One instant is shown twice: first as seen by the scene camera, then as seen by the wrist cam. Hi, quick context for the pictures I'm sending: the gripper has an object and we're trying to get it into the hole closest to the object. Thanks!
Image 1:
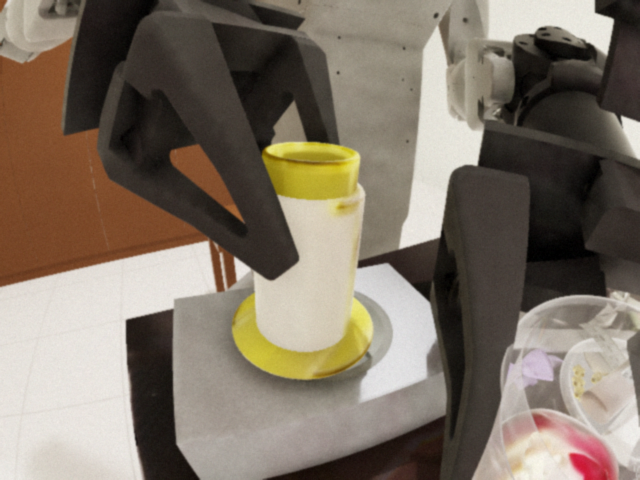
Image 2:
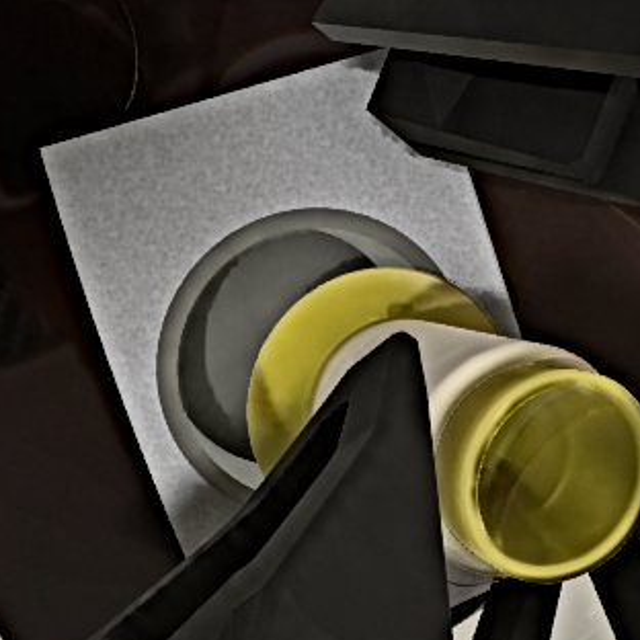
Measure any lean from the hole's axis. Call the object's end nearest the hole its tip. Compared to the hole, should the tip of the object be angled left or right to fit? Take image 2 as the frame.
Right.

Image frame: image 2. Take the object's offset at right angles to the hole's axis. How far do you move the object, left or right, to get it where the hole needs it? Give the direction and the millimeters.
11.4 mm left

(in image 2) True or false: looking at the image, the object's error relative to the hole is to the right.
True

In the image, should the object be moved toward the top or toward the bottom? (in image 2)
Top

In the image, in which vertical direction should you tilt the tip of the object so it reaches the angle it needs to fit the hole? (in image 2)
Up

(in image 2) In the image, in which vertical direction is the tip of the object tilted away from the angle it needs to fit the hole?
Down

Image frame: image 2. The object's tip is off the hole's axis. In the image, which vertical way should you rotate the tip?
Up
